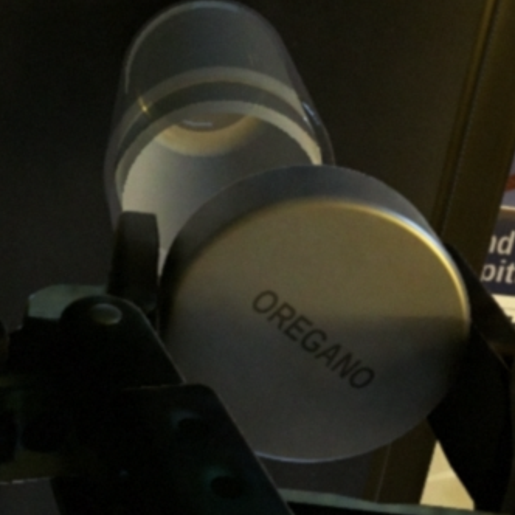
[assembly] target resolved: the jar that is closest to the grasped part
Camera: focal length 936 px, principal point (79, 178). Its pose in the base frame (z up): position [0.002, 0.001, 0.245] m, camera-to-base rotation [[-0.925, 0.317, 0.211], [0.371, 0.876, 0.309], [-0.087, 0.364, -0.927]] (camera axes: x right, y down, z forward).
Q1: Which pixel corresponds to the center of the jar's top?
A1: (218, 182)
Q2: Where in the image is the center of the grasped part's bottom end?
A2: (299, 294)
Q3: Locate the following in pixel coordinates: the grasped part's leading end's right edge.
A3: (443, 266)
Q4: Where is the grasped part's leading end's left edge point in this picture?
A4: (161, 320)
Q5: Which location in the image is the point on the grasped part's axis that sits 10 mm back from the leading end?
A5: (309, 326)
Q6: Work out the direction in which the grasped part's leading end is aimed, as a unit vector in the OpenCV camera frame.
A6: [0.06, -0.37, 0.93]
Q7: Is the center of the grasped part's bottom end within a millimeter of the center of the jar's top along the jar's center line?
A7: No
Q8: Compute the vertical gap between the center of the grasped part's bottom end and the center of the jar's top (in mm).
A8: 32 mm
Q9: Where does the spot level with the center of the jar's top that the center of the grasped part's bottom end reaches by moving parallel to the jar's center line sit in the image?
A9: (277, 214)
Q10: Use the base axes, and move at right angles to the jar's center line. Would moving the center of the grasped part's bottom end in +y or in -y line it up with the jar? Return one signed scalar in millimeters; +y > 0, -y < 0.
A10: -10
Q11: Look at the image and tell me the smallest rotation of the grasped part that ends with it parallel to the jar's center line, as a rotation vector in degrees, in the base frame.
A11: [1, 1, 0]
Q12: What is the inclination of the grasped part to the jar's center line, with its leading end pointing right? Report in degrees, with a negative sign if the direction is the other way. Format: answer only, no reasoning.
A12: -1
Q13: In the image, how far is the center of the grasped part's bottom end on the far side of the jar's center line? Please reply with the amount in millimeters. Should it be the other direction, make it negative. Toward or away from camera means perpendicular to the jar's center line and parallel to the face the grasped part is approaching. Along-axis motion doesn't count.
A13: 9
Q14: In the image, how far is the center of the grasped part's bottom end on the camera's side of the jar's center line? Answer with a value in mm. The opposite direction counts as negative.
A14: -9
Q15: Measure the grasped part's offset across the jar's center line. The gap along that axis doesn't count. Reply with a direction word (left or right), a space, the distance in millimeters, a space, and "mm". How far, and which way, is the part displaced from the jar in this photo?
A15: right 10 mm
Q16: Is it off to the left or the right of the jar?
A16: right
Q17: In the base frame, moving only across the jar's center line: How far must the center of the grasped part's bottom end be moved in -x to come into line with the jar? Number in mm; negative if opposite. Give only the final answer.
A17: -8
